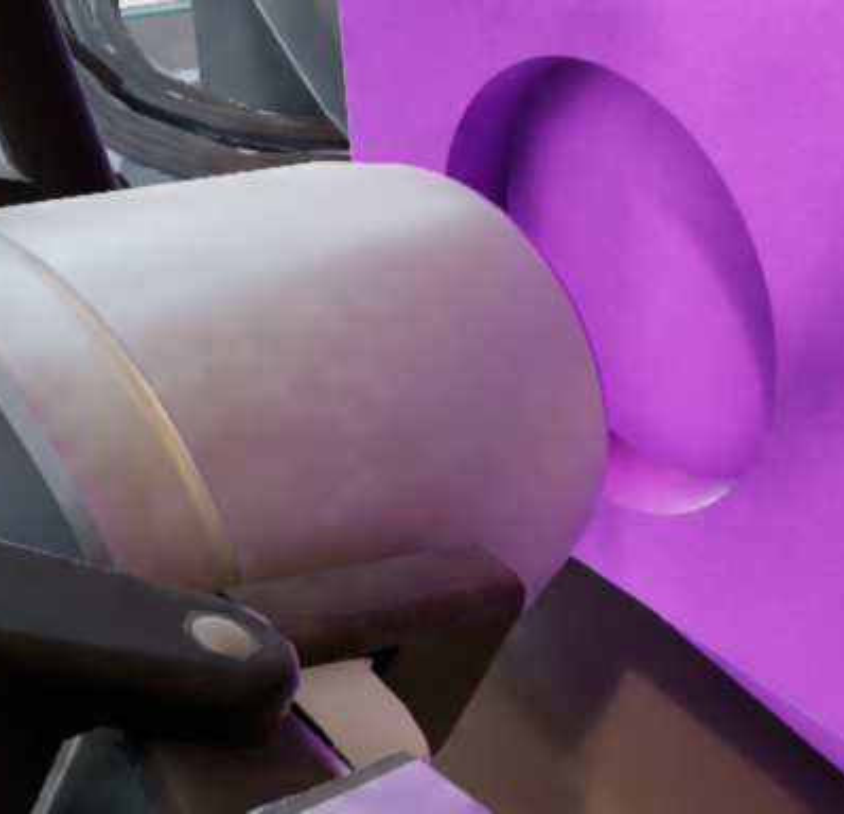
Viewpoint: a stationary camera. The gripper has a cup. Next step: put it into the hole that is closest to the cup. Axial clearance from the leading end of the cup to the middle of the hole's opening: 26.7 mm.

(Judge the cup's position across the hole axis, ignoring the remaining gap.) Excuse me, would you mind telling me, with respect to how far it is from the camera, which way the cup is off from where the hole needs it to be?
Too far from the camera
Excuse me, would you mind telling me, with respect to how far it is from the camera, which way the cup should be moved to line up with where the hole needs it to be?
Nearer the camera
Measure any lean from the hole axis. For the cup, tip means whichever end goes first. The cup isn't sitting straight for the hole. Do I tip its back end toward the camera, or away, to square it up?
Away
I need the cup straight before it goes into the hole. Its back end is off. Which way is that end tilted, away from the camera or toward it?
Toward the camera.
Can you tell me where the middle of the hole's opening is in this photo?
(590, 294)
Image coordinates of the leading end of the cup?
(437, 379)
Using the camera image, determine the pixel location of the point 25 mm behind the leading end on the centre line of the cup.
(292, 447)
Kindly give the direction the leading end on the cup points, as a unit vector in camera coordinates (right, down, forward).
[0.66, -0.33, 0.67]
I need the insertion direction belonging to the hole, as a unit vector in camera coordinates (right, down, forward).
[0.77, -0.35, 0.53]
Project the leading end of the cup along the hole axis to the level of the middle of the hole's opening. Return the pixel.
(589, 312)
